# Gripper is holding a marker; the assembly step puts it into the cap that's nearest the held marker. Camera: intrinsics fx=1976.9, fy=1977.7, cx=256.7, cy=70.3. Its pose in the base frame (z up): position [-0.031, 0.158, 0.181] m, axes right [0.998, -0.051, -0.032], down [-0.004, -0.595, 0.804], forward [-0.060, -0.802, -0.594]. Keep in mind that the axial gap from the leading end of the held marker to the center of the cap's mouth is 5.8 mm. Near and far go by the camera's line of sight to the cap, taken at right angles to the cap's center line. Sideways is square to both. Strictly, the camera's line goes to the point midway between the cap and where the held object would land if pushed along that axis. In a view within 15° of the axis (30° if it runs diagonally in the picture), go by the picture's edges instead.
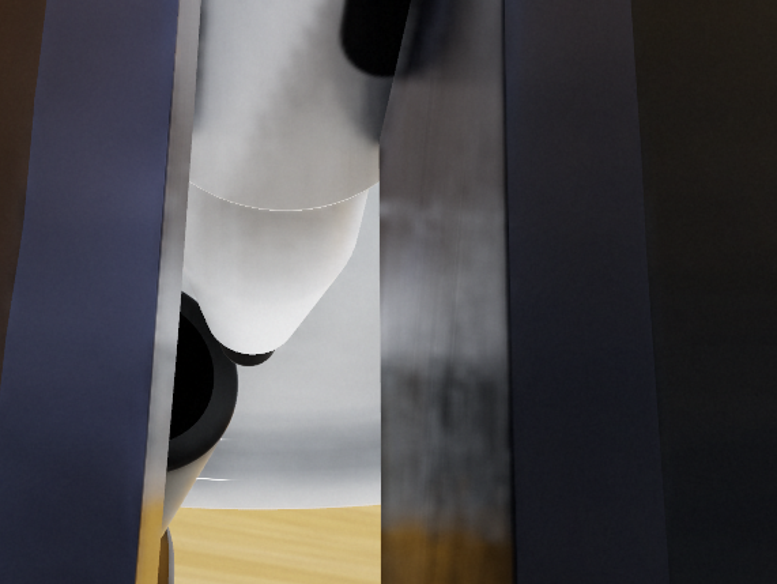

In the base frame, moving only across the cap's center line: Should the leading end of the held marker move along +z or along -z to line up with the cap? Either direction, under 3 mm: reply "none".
none

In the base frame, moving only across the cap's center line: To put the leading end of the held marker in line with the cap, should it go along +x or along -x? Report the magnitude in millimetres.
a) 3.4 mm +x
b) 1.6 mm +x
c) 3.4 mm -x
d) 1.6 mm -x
c

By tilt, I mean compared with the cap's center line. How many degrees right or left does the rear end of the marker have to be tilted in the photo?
10.0° right.

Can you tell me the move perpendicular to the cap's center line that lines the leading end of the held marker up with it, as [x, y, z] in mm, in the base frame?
[-3.4, 1.1, -1.8]

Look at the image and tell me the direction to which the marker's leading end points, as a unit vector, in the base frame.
[-0.11, -0.99, -0.06]

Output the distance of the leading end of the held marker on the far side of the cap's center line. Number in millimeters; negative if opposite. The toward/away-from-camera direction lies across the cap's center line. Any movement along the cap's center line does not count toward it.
-0.3

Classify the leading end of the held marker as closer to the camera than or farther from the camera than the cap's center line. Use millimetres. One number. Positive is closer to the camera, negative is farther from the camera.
0.3

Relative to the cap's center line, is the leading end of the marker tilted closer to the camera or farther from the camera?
farther

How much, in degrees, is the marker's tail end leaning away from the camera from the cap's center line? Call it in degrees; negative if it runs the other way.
-8.4

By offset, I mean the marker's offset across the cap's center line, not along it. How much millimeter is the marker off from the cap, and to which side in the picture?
4.0 mm to the right

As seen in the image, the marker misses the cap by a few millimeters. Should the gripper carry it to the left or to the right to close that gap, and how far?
To the left, 4.0 mm
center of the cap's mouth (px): (132,367)
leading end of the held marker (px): (246,356)
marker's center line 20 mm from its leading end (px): (277,101)
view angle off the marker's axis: 24.8°
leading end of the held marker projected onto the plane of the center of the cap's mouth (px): (210,417)
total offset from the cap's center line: 4.1 mm
